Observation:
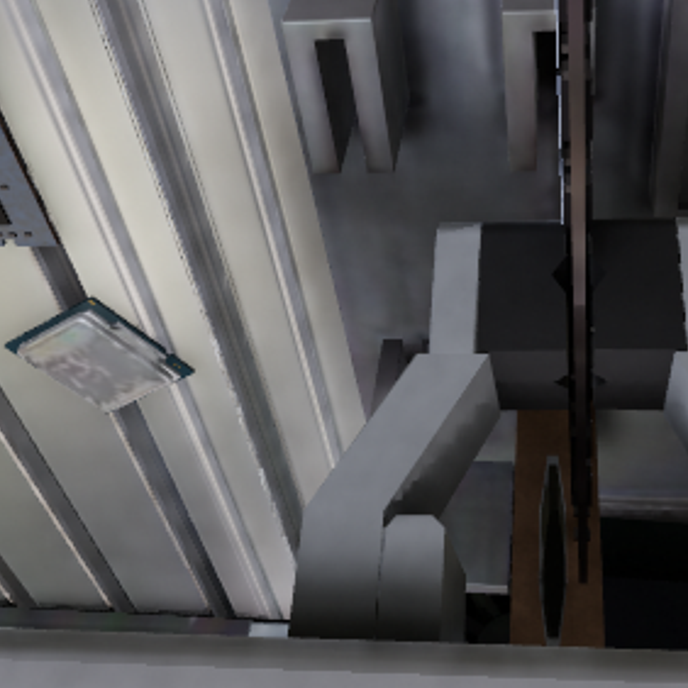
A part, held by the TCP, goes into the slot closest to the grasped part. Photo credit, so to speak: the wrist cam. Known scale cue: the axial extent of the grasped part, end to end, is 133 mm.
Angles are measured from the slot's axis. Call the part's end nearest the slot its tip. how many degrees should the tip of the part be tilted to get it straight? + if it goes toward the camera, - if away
+3°
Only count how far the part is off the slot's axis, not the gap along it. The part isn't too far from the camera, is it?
Yes, it is.
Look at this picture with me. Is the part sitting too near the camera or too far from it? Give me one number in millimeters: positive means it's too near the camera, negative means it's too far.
-6.5 mm
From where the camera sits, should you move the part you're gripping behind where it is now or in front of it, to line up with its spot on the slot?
In front
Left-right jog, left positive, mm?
4.8 mm
